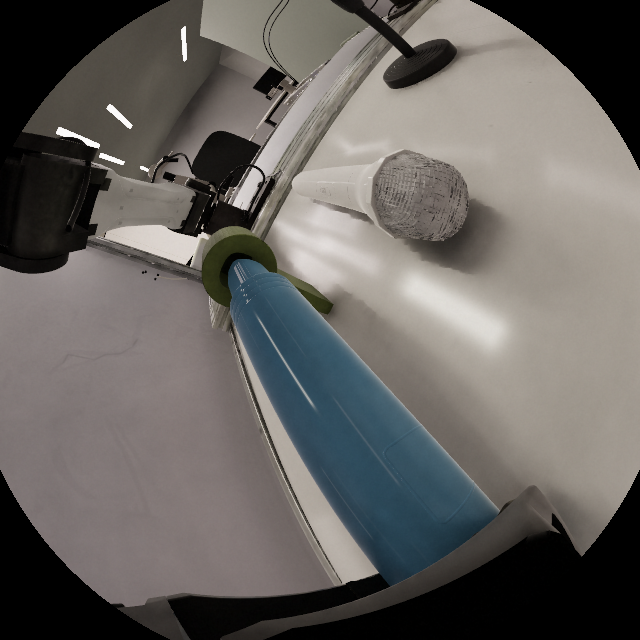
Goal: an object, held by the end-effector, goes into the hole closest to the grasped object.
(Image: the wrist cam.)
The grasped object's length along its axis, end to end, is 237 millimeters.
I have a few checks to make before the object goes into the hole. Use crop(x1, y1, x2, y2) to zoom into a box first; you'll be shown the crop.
crop(170, 210, 320, 360)
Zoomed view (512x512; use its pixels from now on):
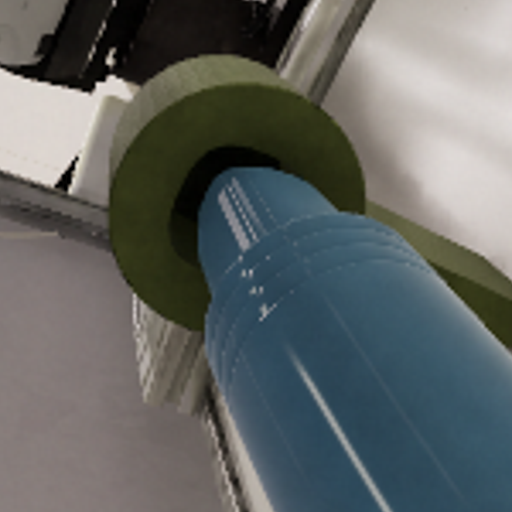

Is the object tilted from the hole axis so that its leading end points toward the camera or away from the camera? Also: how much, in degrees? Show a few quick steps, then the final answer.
Leading end at (247, 207)
50 mm back along its center line: (353, 375)
If it were straight, that would be at (311, 328)
The difference has a component of 65.2 px away from the camera
At about 7.05 px/mm, that's 65.2 / 7.05 = 9.2 mm
Its back end leans asin(9.2 / 50) = 11° that way, so its leading end points toward the camera
Final answer: Toward, 11°

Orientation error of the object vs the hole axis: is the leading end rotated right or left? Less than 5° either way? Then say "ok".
ok

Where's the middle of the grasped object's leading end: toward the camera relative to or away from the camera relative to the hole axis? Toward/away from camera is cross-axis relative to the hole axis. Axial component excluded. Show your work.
Leading end at (247, 207), hole at (239, 215)
Gap along the axis ≈ 3.3 mm
Pushed straight in, it lands at (245, 201)
Its miss has a component of 9.9 px toward the camera
Scale that way ≈ 5.32 px/mm
Offset = 9.9 / 5.32 = 1.9 mm
Final answer: Toward

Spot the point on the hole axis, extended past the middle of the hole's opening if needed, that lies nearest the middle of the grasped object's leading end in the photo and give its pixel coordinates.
(242, 221)

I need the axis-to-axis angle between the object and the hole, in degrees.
11°
